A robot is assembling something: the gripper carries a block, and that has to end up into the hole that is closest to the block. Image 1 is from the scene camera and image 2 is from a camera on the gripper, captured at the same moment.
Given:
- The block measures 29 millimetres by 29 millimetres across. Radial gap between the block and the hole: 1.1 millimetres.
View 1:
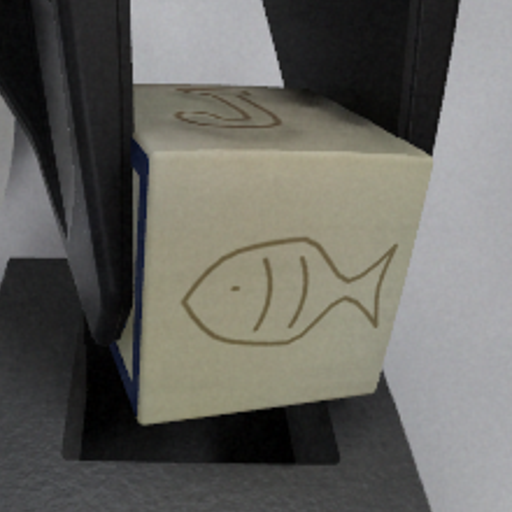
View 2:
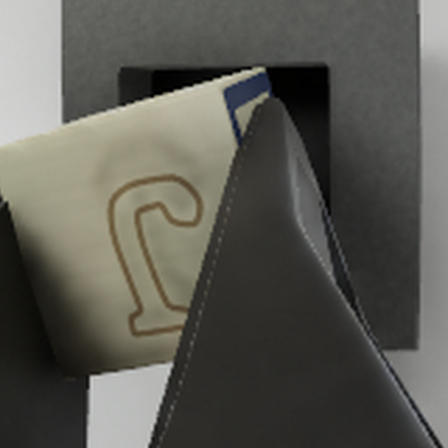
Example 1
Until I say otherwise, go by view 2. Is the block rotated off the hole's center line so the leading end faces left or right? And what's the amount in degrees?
Right, 1°
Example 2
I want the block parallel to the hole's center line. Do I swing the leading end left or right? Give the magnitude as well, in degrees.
Left, 1°
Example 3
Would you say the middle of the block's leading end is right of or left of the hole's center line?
Left
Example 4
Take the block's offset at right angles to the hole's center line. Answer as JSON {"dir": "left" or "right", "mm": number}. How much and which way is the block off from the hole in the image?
{"dir": "left", "mm": 3.0}
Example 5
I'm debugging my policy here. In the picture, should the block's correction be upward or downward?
Upward
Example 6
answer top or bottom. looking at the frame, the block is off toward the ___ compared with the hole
bottom
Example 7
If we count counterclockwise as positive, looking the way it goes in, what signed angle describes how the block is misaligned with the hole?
15°
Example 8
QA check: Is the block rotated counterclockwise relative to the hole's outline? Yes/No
Yes
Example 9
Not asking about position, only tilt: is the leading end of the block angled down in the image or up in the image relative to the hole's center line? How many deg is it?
Up, 5°
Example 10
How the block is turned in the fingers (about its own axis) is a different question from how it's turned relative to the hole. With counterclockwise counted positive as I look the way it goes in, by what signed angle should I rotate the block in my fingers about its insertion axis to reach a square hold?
-2°
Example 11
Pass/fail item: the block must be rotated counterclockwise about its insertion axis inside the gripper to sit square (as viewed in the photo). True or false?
False
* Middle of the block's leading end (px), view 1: (222, 340)
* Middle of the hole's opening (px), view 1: (197, 369)
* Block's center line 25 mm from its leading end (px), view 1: (245, 148)
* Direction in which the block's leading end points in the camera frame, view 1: [-0.07, 0.79, 0.60]
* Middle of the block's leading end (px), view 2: (197, 190)
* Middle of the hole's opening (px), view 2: (222, 171)
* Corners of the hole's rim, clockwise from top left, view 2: (118, 66), (329, 62), (330, 279), (122, 273)
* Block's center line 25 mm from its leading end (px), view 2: (145, 235)
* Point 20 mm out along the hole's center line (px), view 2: (189, 186)
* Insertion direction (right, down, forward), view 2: [0.19, -0.02, 0.98]
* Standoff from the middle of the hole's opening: 2.9 mm
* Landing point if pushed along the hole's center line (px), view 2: (202, 188)
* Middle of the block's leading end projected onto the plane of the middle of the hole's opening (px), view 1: (220, 358)
